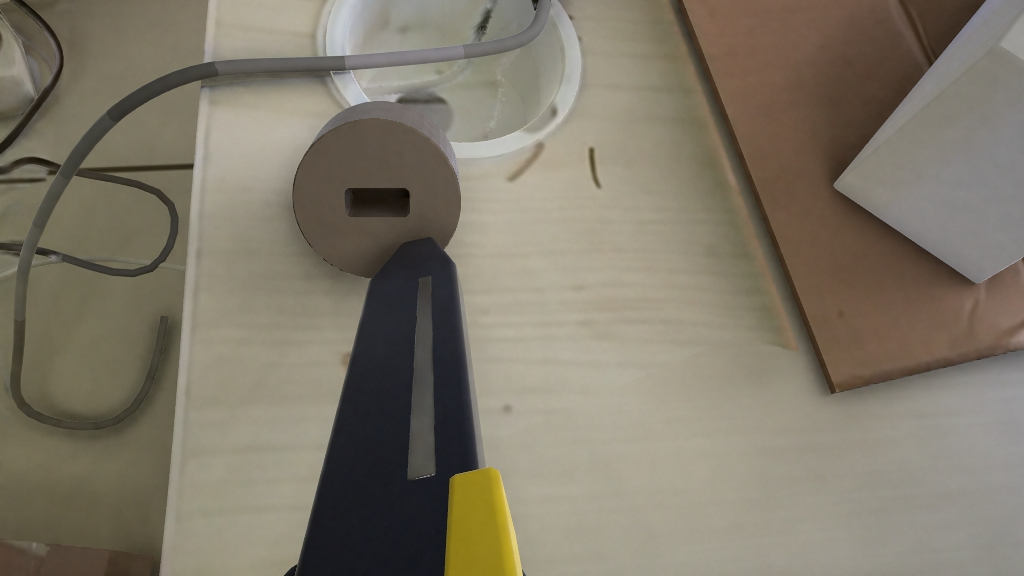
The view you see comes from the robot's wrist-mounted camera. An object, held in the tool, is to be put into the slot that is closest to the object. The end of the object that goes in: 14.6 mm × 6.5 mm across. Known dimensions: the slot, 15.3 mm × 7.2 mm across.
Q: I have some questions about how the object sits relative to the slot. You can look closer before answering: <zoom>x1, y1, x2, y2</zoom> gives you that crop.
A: <zoom>290, 100, 540, 350</zoom>
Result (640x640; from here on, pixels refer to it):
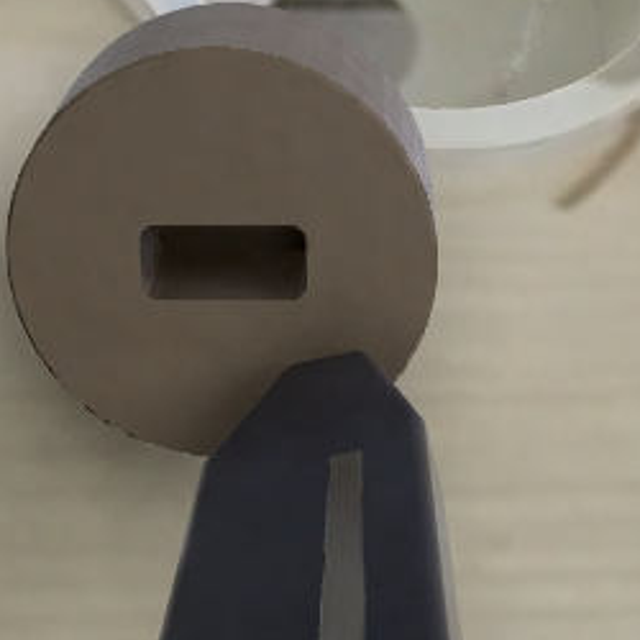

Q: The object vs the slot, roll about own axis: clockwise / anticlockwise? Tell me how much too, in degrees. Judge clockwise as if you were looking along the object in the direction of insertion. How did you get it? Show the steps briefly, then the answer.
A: Across its leading end, its midline runs from [283, 379] to [374, 359]
Matched to the slot, that would run from [281, 369] to [375, 369]
So it's rolled about 13° anticlockwise
Answer: Anticlockwise, 13°

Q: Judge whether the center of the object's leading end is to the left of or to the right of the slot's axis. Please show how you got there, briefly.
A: Leading end at [328, 369], slot at [223, 263]
Gap along the axis ≈ 4.6 mm
Pushed straight in, it lands at [329, 353]
Its miss has a component of 118.0 px to the right
Scale that way ≈ 10.76 px/mm
Offset = 118.0 / 10.76 = 11.0 mm
Answer: Right

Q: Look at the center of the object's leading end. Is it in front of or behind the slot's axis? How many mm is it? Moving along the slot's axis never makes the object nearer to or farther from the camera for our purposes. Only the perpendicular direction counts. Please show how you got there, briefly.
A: Leading end at [328, 369], slot at [223, 263]
Gap along the axis ≈ 4.6 mm
Pushed straight in, it lands at [329, 353]
Its miss has a component of 72.6 px away from the viewer
Scale that way ≈ 10.14 px/mm
Offset = 72.6 / 10.14 = 7.2 mm
Answer: Behind, 7.2 mm

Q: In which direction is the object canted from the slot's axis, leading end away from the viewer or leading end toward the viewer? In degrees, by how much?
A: Toward, 1°
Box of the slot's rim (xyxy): [138, 225, 307, 300]
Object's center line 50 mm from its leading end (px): [316, 617]
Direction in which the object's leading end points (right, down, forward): [-0.09, -0.40, 0.91]
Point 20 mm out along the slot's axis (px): [207, 331]
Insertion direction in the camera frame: [-0.08, -0.38, 0.92]
